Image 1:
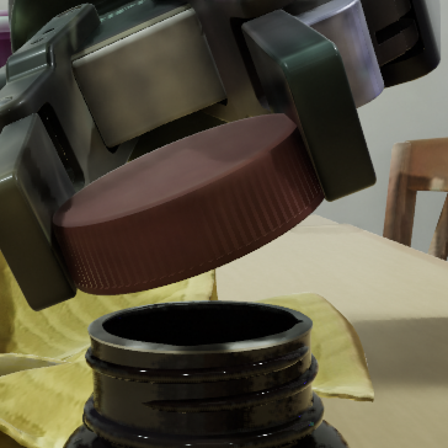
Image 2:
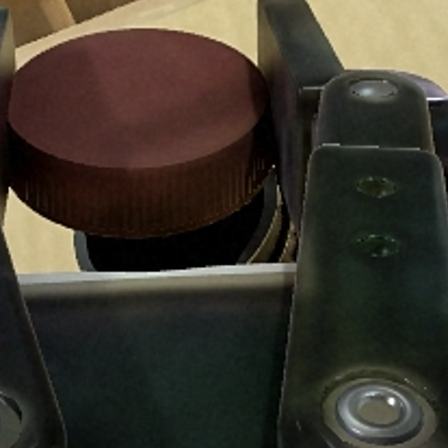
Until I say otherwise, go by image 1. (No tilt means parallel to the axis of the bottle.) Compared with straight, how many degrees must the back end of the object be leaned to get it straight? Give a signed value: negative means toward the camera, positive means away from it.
+11°
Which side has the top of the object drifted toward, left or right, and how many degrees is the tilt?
Left, 19°
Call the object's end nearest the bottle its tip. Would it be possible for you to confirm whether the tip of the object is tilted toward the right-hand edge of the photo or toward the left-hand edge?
It is tilted toward the right-hand edge.
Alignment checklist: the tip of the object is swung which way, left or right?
right
